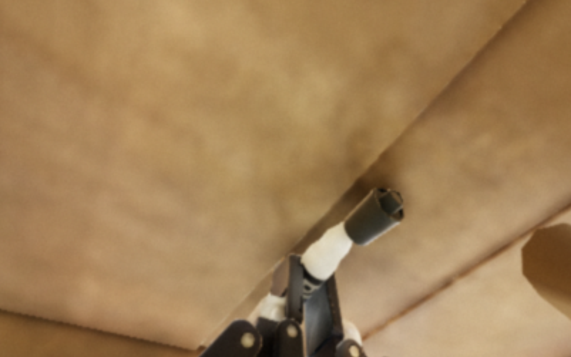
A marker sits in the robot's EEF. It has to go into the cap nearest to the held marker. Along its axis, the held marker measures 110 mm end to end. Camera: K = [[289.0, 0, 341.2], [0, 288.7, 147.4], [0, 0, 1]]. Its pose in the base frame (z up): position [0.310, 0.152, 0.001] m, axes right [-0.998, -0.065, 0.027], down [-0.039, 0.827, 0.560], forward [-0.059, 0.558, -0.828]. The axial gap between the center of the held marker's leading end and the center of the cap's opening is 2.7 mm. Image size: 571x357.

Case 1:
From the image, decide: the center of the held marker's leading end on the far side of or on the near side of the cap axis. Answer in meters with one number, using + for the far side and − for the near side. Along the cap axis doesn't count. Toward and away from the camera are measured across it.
0.002
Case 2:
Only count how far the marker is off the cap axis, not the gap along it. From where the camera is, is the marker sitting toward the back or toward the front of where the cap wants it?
back
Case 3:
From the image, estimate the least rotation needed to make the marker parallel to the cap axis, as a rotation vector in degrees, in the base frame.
[-8, 5, -1]
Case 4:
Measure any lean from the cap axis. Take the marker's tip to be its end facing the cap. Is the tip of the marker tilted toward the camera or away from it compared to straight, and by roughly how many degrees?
Away from the camera, 7°
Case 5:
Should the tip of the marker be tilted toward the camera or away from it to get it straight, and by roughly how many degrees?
Toward the camera, 7°
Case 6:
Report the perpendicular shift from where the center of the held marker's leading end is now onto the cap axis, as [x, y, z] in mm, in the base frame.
[-1.2, 0.8, 3.5]
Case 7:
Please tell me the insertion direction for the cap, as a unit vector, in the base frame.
[-0.56, -0.83, 0.00]
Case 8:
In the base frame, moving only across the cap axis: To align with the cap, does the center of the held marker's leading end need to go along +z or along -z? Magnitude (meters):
0.003 m +z
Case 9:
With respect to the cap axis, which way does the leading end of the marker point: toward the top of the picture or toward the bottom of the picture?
up
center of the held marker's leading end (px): [349, 227]
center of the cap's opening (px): [356, 231]
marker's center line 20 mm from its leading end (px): [326, 253]
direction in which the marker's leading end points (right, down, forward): [0.59, -0.75, -0.29]
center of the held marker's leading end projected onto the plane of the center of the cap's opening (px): [353, 224]
